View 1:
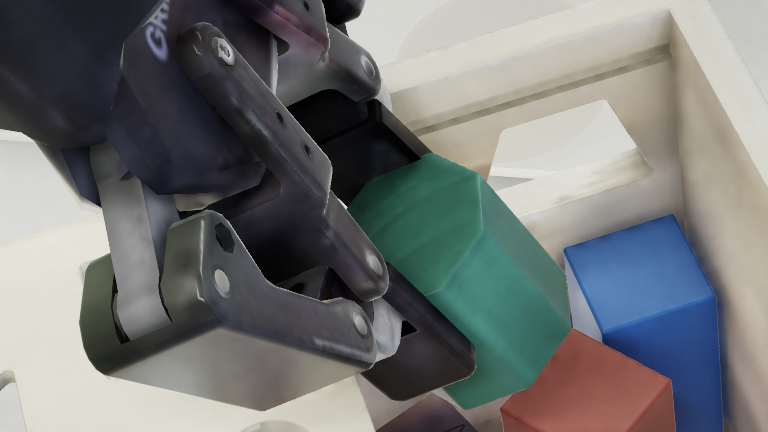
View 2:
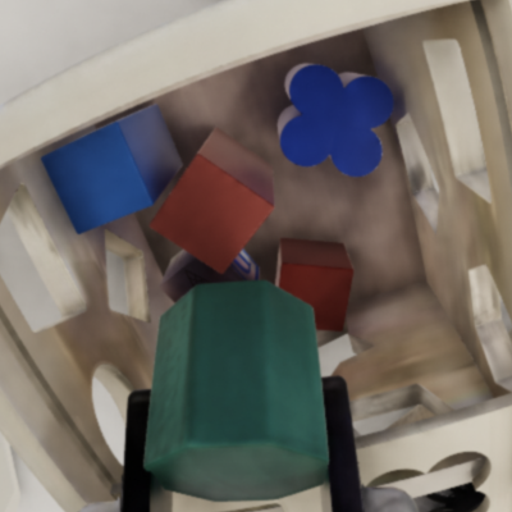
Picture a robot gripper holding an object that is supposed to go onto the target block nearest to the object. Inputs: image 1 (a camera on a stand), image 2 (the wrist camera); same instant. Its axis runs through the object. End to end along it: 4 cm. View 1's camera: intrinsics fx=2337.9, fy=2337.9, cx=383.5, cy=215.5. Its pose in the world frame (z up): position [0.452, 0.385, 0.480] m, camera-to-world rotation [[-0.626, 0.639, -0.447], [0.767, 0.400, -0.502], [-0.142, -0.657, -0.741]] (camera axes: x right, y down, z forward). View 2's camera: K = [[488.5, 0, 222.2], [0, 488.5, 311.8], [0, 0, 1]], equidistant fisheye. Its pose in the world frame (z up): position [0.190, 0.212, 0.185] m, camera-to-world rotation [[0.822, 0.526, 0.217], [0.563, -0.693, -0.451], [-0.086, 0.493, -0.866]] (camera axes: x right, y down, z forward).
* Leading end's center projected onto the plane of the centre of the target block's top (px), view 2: (245, 267)
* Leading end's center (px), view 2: (238, 329)
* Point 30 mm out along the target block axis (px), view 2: (197, 253)

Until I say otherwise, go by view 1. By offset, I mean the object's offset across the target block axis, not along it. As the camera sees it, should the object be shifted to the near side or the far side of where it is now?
the far side
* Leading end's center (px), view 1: (492, 329)
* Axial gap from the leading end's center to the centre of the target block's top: 39 mm
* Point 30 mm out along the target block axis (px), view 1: (575, 313)
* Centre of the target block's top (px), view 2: (210, 216)
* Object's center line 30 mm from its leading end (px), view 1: (424, 256)

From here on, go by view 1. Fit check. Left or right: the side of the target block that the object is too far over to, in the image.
Left

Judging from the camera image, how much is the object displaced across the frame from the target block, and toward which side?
19 mm toward the left
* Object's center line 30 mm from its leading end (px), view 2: (238, 438)
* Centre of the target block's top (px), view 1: (585, 393)

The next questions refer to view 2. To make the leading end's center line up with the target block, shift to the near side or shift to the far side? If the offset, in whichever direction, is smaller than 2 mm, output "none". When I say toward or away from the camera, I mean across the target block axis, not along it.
Near side

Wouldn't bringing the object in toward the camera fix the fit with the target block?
Yes
